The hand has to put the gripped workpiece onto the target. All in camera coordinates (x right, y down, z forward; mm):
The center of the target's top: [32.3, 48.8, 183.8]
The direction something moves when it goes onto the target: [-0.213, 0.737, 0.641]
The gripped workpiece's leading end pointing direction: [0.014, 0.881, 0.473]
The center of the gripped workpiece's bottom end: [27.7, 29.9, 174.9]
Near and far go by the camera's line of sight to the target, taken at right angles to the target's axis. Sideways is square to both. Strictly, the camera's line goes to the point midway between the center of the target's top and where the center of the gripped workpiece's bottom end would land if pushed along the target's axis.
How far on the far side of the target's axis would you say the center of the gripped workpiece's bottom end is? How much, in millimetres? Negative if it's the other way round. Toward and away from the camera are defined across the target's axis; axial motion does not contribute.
1
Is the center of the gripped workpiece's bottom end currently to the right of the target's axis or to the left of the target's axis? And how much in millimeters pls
10 mm left
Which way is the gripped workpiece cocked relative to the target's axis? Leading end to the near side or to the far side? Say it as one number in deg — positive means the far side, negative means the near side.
-5
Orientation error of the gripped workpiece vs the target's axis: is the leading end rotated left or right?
right
